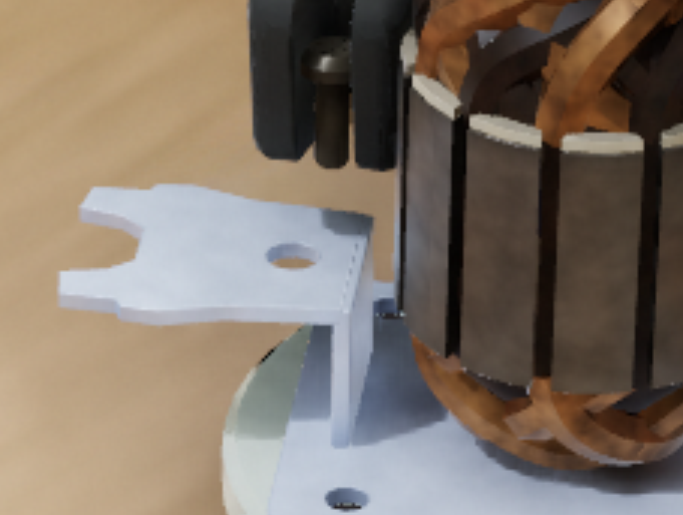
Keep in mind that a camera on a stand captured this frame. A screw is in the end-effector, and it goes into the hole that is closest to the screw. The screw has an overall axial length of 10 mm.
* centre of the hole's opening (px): (293, 255)
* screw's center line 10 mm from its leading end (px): (333, 45)
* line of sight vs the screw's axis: 65 degrees
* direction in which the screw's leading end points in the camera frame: [-0.01, 0.89, 0.46]
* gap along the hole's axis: 8 mm
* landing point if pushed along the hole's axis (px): (330, 249)
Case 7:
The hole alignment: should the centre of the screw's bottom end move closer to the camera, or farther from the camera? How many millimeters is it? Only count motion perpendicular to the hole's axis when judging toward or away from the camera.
closer, 1 mm
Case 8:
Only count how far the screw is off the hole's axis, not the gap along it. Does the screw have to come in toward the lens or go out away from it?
in
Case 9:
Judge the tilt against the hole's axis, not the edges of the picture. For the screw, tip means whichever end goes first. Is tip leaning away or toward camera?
toward
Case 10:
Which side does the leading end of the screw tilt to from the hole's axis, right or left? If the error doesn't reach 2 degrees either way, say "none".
none
